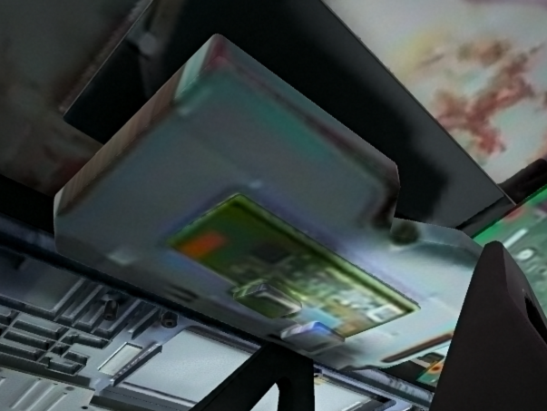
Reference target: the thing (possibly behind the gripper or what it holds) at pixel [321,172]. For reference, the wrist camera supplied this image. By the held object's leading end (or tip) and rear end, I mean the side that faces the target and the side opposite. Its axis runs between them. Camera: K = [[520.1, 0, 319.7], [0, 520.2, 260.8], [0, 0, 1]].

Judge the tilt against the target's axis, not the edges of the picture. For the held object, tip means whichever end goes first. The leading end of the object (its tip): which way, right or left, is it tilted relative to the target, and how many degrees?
Right, 3°

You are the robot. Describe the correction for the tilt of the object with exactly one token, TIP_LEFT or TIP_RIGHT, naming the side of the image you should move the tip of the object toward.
TIP_LEFT

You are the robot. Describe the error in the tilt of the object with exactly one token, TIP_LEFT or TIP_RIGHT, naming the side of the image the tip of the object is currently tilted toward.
TIP_RIGHT

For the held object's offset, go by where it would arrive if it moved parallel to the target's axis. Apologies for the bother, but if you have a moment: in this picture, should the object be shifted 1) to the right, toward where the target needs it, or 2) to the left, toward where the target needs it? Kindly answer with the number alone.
1

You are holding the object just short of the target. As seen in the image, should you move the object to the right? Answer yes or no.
Yes

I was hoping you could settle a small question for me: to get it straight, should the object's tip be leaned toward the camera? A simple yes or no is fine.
No

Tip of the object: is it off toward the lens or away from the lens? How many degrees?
Toward the lens, 6°

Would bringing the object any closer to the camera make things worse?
No

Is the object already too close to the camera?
No

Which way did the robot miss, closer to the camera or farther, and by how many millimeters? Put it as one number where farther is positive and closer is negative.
+1.4 mm
